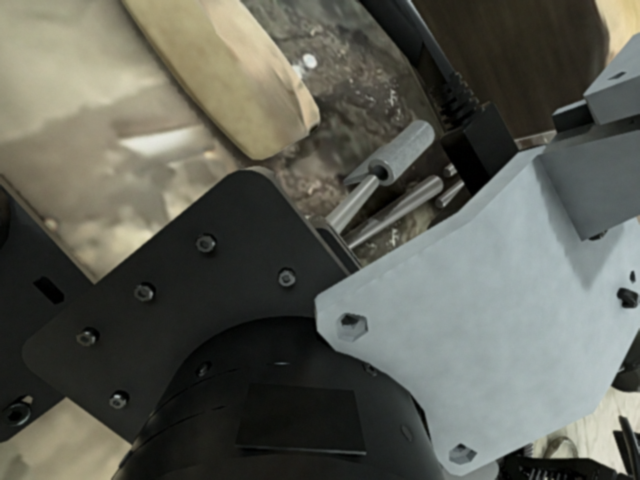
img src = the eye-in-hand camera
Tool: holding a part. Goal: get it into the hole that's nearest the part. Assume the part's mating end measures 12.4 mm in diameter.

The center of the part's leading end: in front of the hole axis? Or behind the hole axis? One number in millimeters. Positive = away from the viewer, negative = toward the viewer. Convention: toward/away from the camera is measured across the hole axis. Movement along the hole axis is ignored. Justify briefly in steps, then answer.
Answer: Leading end at (373, 180), hole at (380, 172)
Gap along the axis ≈ 4.7 mm
Pushed straight in, it lands at (377, 176)
Its miss has a component of 5.2 px away from the viewer
Scale that way ≈ 0.92 px/mm
Offset = 5.2 / 0.92 = 5.7 mm
So: 5.7

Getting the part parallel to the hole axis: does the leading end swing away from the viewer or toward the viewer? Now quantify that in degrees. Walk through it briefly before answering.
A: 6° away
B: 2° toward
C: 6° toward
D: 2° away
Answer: If it were straight, the part would be seen about 51° from end-on
It's seen about 45° from end-on
Its tail end leans 51 - 45 = 6° toward the viewer, so its leading end points away from the viewer
So: C

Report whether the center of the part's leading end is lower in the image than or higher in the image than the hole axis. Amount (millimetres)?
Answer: lower, 0.1 mm
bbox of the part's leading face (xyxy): [367, 174, 379, 186]
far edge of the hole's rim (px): (376, 177)
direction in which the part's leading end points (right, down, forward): [0.58, -0.65, 0.49]
